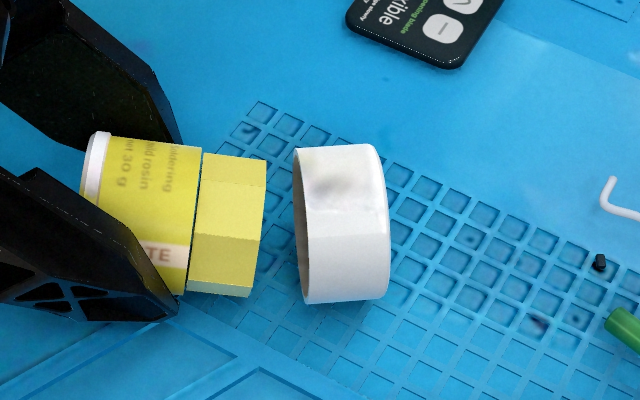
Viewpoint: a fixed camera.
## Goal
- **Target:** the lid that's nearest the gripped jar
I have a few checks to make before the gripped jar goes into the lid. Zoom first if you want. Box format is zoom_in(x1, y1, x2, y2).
zoom_in(40, 0, 400, 360)
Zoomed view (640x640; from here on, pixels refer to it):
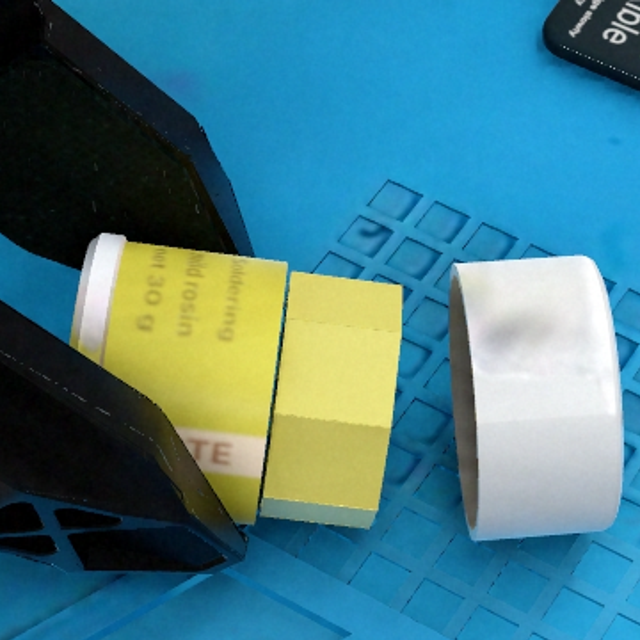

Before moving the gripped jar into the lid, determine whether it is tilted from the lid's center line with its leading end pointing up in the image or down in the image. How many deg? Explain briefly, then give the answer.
Leading end at (386,407)
30 mm back along its center line: (143,377)
If it were straight, that would be at (141,425)
The difference has a component of 47.8 px up in the image
At about 8.16 px/mm, that's 47.8 / 8.16 = 5.9 mm
Its tail end leans asin(5.9 / 30) = 11° that way, so its leading end points down in the image
So: Down, 11°

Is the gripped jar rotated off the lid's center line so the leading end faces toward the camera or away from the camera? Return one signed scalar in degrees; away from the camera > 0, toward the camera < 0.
1

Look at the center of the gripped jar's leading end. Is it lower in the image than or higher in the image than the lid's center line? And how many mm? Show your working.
Leading end at (386,407), lid at (463,402)
Gap along the axis ≈ 9.6 mm
Pushed straight in, it lands at (463,402)
Its miss has a component of 0.2 px up in the image
Scale that way ≈ 8.05 px/mm
Offset = 0.2 / 8.05 = 0.0 mm
So: 0.0 mm
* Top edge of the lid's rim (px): (453,273)
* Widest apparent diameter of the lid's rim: 256 px
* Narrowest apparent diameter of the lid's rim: 21 px
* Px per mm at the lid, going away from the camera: 0.7
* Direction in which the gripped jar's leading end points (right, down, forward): [0.99, 0.13, 0.10]
